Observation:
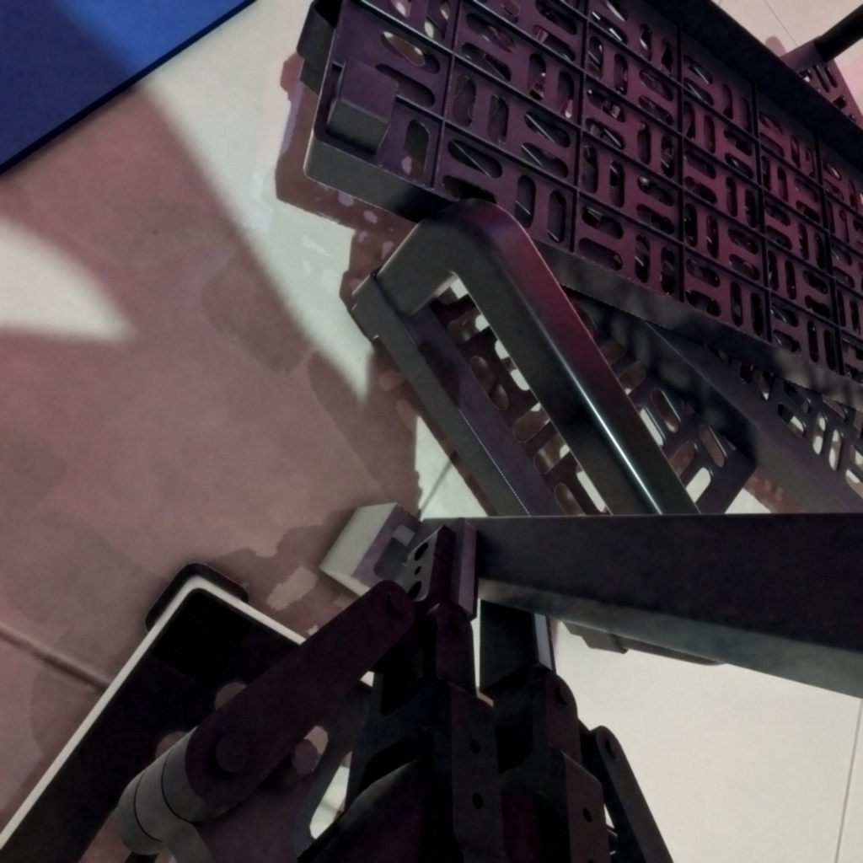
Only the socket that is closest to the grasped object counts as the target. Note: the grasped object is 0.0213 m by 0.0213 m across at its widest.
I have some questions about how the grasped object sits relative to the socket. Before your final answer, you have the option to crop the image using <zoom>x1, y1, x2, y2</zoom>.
<zoom>320, 460, 580, 720</zoom>
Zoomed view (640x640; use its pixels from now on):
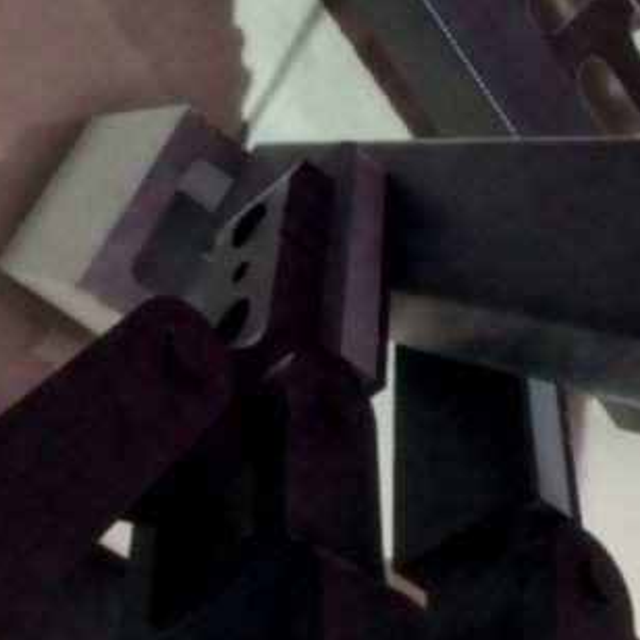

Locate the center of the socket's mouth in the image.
(215,250)

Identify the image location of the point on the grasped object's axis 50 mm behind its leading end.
(441,248)

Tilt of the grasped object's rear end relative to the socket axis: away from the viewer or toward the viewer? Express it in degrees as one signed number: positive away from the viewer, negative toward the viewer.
0

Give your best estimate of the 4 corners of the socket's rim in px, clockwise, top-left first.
(197,153), (299,228), (233,348), (124,274)

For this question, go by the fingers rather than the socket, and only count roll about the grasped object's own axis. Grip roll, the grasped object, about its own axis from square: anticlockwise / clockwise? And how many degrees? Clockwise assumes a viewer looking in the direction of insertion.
0°

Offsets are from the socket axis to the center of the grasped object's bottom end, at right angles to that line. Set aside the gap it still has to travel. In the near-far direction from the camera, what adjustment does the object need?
Move it nearer the camera.

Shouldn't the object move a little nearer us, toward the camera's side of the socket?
Yes

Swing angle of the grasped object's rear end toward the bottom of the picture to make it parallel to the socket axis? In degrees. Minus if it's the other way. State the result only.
-1

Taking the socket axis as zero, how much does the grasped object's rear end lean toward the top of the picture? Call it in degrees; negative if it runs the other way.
-1

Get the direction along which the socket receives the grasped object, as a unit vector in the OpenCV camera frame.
[-0.44, 0.17, 0.88]

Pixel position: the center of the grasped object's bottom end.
(274,227)

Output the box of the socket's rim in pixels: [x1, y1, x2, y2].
[124, 153, 299, 348]

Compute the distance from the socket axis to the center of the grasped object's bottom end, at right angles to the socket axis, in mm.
10.3 mm

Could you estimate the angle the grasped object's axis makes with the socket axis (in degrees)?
1°
